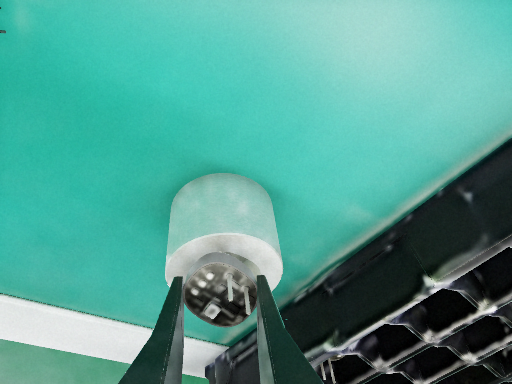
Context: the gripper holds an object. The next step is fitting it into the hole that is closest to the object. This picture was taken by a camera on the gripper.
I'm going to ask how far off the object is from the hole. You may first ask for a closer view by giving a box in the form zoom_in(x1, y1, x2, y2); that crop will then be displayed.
zoom_in(130, 214, 300, 384)
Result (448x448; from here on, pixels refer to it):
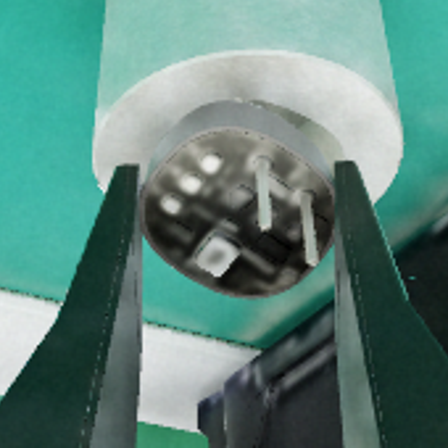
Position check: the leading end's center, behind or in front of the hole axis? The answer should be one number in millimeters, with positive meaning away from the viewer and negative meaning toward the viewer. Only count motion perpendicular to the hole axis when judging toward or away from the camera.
-3
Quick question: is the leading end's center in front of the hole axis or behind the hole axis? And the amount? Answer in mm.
3 mm in front
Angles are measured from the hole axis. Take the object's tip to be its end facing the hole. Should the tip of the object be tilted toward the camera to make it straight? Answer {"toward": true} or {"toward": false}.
{"toward": true}
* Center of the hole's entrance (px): (250, 161)
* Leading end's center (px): (240, 178)
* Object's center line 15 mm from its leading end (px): (240, 233)
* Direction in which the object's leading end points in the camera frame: [-0.09, -0.30, 0.95]
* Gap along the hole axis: 5 mm
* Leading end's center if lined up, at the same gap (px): (251, 188)
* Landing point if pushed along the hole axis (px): (239, 150)
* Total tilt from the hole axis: 23°
